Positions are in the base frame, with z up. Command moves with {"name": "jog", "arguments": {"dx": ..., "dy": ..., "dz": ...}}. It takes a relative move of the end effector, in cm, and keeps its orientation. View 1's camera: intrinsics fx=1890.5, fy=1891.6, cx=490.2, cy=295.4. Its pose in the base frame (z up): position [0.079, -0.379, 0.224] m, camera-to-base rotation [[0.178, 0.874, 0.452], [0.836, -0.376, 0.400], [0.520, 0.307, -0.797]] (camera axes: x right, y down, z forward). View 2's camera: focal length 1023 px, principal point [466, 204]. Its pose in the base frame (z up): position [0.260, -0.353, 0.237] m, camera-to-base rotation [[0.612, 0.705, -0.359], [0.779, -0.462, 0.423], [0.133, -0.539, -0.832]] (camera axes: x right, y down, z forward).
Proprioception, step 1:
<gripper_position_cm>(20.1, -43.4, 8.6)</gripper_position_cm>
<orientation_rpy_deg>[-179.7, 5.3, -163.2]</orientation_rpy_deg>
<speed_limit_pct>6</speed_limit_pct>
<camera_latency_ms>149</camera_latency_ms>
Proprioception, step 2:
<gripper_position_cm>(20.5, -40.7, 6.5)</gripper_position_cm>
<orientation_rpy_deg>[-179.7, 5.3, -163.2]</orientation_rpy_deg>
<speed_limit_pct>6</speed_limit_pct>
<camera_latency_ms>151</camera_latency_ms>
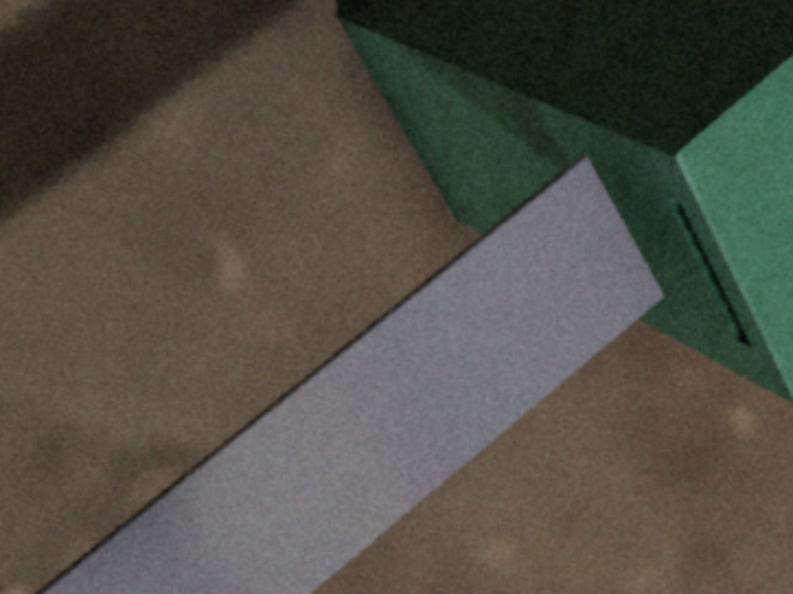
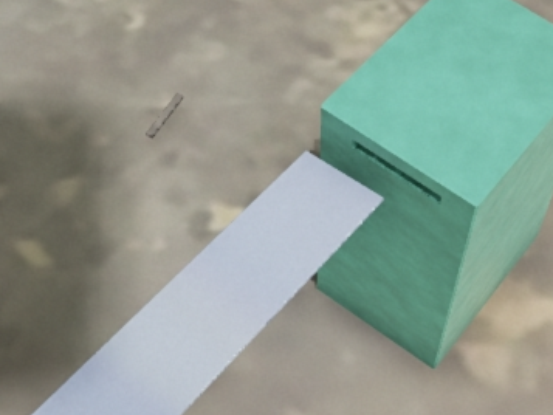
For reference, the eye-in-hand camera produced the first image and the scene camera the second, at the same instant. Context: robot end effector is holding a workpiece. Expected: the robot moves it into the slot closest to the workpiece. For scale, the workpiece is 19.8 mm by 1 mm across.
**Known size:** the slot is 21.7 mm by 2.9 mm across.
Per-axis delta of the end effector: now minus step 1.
(0.4, 2.7, -2.1)
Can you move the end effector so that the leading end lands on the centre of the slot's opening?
{"name": "jog", "arguments": {"dx": 0.7, "dy": 0.7, "dz": 0.5}}
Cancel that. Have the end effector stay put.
{"name": "jog", "arguments": {"dx": 0.0, "dy": 0.0, "dz": 0.0}}
